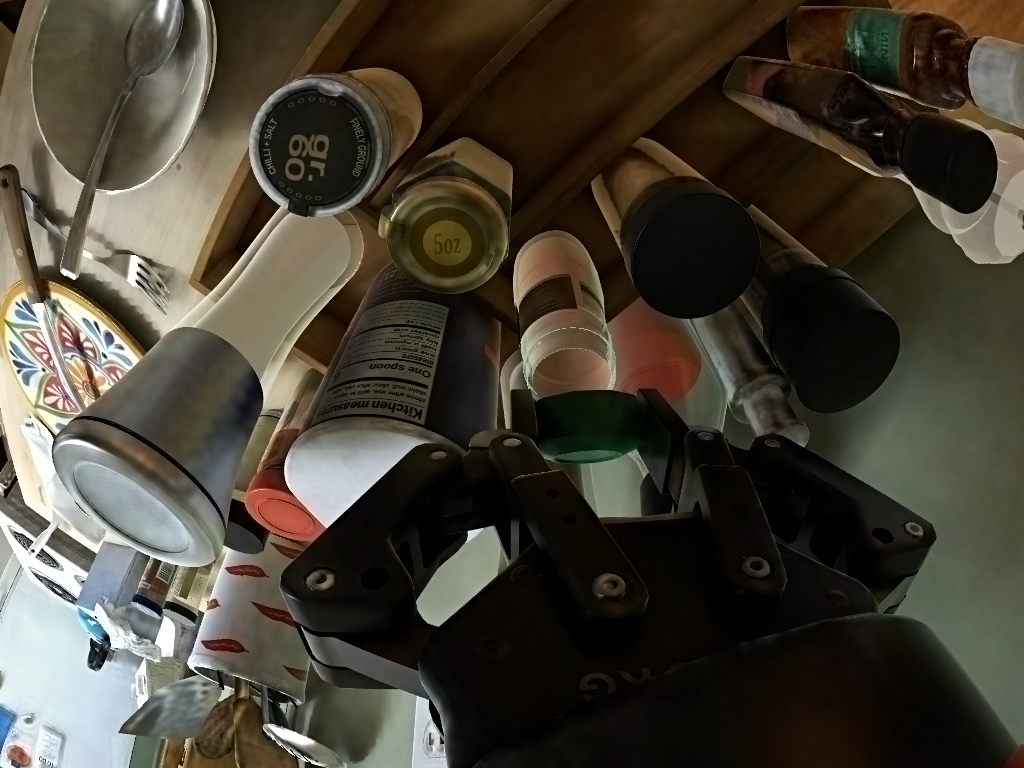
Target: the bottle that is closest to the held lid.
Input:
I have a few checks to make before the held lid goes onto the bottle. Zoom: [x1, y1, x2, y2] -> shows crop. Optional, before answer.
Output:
[480, 280, 700, 500]
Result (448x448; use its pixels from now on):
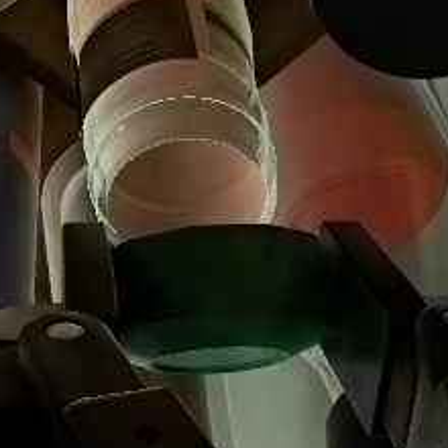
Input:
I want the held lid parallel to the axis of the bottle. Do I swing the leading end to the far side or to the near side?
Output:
far side
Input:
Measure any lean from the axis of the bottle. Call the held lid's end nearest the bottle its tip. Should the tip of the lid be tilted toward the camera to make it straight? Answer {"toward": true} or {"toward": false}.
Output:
{"toward": false}
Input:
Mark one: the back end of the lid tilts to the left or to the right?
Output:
left
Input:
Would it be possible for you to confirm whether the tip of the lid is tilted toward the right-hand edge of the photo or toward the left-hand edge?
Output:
It is tilted toward the right-hand edge.
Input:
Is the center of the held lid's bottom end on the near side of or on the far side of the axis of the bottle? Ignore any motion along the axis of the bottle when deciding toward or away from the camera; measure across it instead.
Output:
near side
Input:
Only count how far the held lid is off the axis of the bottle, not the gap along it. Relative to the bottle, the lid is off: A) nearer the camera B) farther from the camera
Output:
A
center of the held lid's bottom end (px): (211, 261)
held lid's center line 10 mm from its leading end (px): (215, 318)
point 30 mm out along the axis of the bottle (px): (203, 322)
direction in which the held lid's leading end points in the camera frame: [-0.03, -0.94, 0.34]
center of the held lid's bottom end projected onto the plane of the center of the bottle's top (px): (199, 190)
